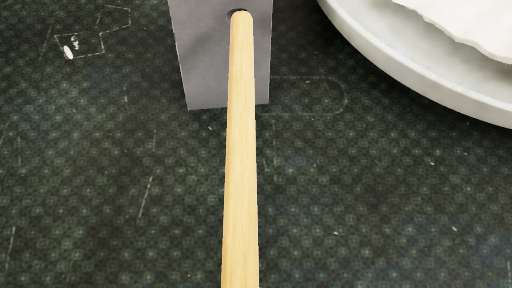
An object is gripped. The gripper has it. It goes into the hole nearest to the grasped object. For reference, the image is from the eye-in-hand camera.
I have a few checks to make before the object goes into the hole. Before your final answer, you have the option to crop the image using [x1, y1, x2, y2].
[190, 0, 310, 120]
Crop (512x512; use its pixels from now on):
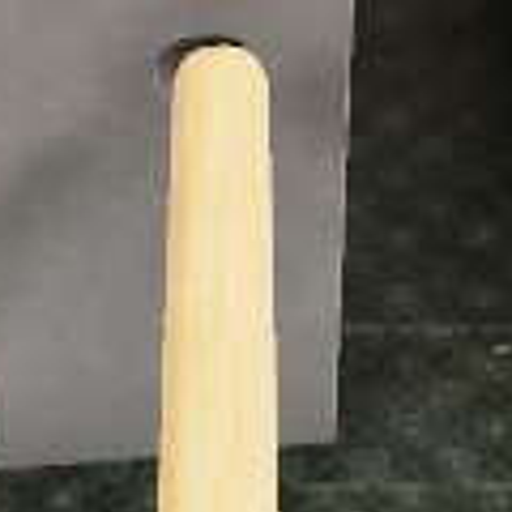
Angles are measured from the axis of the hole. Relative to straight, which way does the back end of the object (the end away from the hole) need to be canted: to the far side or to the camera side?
Far side
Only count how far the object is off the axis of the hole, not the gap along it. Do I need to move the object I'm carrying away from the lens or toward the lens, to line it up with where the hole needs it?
I need to move it away from the lens.
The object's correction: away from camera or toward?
Away from the camera.
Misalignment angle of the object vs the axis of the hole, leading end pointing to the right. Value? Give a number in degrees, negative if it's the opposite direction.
+5
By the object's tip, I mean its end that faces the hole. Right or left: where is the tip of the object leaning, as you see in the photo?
right
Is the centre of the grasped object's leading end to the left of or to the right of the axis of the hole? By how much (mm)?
0.9 mm right
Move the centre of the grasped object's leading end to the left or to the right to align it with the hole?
Left
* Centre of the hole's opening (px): [205, 74]
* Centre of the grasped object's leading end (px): [221, 75]
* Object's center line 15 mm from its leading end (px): [220, 250]
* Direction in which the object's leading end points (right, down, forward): [-0.01, -0.77, 0.64]
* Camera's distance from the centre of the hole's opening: 13.8 cm
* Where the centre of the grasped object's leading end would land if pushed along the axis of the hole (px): [214, 19]
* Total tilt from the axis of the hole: 10°
